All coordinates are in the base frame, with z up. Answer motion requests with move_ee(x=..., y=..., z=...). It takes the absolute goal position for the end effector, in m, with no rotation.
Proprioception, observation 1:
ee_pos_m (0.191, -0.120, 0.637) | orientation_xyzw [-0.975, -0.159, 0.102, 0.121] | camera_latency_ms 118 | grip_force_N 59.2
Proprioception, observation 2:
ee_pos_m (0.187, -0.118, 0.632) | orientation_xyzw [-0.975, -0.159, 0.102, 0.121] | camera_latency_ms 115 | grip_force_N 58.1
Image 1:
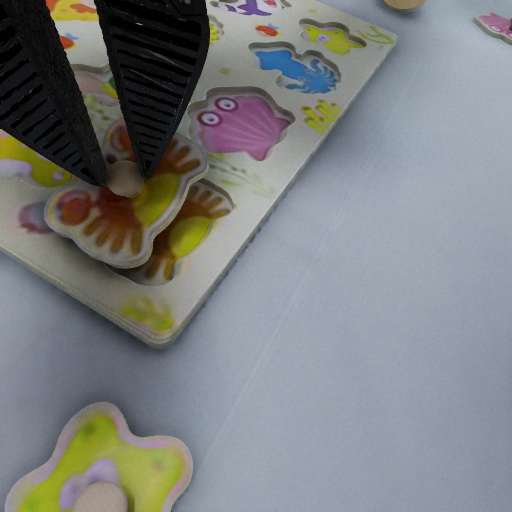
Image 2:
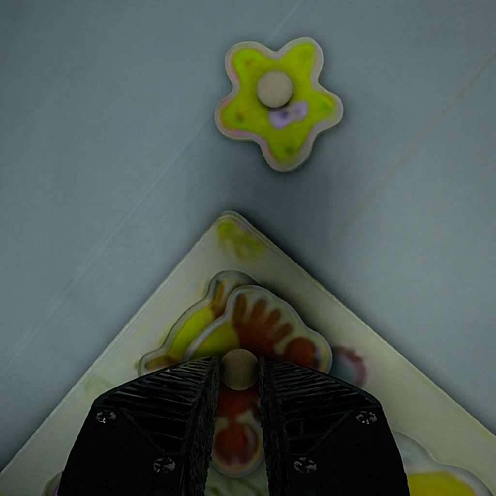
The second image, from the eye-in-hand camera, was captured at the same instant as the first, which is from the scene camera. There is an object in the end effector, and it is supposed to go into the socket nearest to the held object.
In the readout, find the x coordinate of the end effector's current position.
0.187
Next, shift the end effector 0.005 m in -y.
move_ee(x=0.187, y=-0.123, z=0.632)
